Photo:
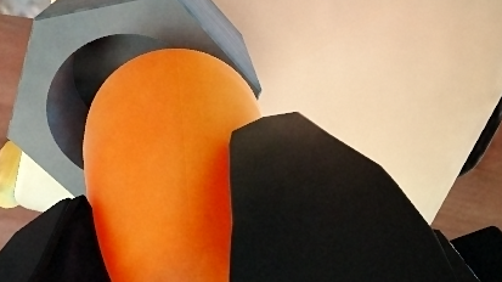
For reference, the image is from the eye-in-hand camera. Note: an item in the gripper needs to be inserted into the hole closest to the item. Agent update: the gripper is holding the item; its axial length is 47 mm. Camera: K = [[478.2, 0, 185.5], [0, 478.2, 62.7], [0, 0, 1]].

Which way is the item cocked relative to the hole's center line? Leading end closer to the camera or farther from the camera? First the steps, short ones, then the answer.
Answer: Leading end at (175, 126)
30 mm back along its center line: (185, 231)
If it were straight, that would be at (170, 218)
The difference has a component of 11.9 px farther from the camera
At about 5.41 px/mm, that's 11.9 / 5.41 = 2.2 mm
Its rear end leans asin(2.2 / 30) = 4° that way, so its leading end points closer to the camera
Final answer: closer
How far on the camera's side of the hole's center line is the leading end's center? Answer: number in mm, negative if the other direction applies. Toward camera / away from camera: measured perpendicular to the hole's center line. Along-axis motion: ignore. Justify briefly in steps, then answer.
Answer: Leading end at (175, 126), hole at (131, 115)
Gap along the axis ≈ 5.6 mm
Pushed straight in, it lands at (176, 114)
Its miss has a component of 7.0 px closer to the camera
Scale that way ≈ 4.06 px/mm
Offset = 7.0 / 4.06 = 1.7 mm
Final answer: 1.7
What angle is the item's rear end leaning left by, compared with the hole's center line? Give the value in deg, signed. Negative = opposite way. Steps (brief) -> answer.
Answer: Leading end at (175, 126)
30 mm back along its center line: (185, 231)
If it were straight, that would be at (170, 218)
The difference has a component of 17.7 px right
At about 6.51 px/mm, that's 17.7 / 6.51 = 2.7 mm
Its rear end leans asin(2.7 / 30) = 5° that way, so its leading end points left
Final answer: -5
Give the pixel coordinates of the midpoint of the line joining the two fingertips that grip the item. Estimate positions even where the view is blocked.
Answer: (181, 212)
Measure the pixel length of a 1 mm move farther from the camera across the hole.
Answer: 4.0
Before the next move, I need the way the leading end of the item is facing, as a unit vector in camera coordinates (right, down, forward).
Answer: [-0.07, -0.42, 0.91]
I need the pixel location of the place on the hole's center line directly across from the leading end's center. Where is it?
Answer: (128, 126)
